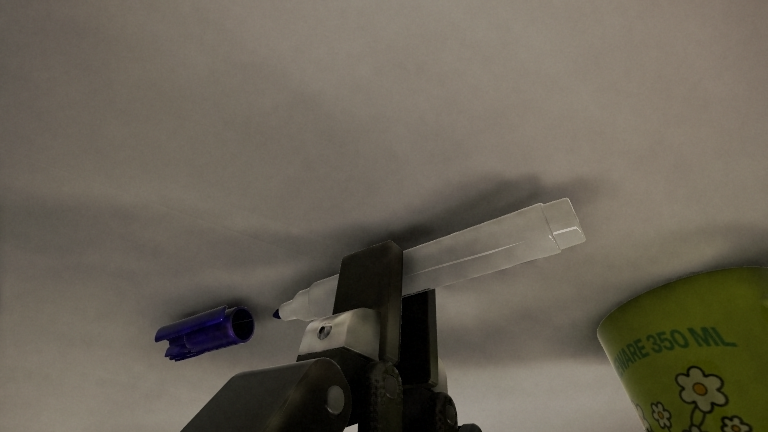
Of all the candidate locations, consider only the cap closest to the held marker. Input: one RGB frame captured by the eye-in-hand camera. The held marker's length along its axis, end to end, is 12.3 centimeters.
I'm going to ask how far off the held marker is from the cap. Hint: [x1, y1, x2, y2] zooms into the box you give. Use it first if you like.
[210, 260, 360, 410]
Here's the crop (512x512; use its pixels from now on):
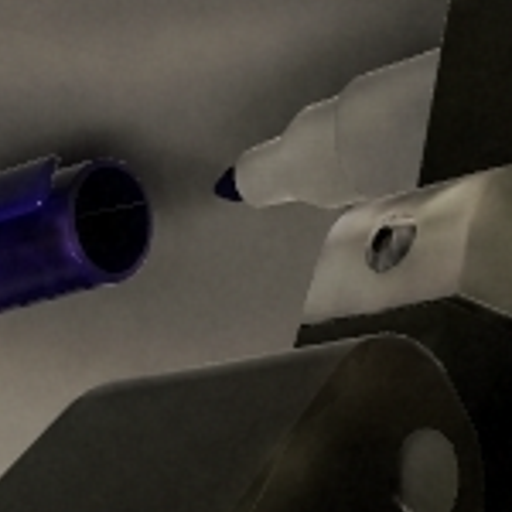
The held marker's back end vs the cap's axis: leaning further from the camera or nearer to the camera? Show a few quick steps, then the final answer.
If it were straight, the held marker would be seen about 55° from end-on
It's seen about 41° from end-on
Its back end leans 55 - 41 = 14° nearer to the camera, so its leading end points further from the camera
Answer: Nearer
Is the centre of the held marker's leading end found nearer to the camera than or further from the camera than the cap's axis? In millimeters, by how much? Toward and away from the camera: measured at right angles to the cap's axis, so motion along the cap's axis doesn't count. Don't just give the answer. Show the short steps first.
Leading end at [217, 190], cap at [112, 218]
Gap along the axis ≈ 12.5 mm
Pushed straight in, it lands at [136, 212]
Its miss has a component of 24.9 px further from the camera
Scale that way ≈ 5.46 px/mm
Offset = 24.9 / 5.46 = 4.6 mm
Answer: Further, 4.6 mm
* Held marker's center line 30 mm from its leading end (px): [390, 134]
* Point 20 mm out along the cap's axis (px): [246, 182]
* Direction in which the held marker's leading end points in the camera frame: [-0.81, 0.35, 0.47]
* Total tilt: 14 degrees
